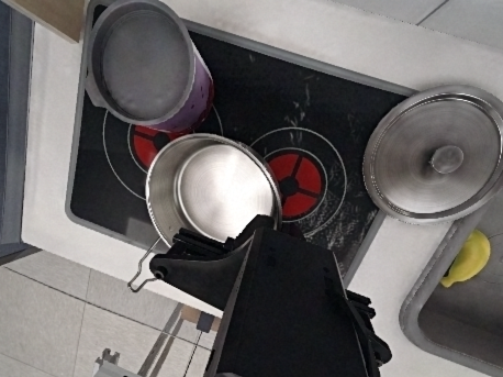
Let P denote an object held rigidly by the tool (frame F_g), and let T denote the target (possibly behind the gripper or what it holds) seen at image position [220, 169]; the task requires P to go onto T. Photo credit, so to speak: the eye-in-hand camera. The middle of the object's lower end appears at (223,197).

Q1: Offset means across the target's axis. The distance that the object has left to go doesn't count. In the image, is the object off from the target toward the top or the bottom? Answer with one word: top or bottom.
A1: bottom
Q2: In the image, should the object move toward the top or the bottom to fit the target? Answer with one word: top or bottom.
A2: top
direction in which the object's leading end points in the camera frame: [0.36, -0.38, 0.86]
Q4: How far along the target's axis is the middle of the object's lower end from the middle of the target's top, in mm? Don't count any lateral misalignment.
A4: Hard to tell when looking along the axis: about 7 to 26 mm. A look from the side would help.
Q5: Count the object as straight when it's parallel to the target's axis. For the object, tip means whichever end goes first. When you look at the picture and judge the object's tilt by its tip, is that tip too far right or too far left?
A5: The tip is too far right.
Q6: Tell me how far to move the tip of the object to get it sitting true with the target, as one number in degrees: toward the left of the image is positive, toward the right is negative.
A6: 13°
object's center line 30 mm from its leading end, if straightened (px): (215,205)
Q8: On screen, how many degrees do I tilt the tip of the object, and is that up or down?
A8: 10°, down
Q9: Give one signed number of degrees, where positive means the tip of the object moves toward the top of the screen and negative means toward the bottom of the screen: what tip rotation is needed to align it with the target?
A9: -10
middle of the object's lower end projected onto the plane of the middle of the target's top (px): (227,194)
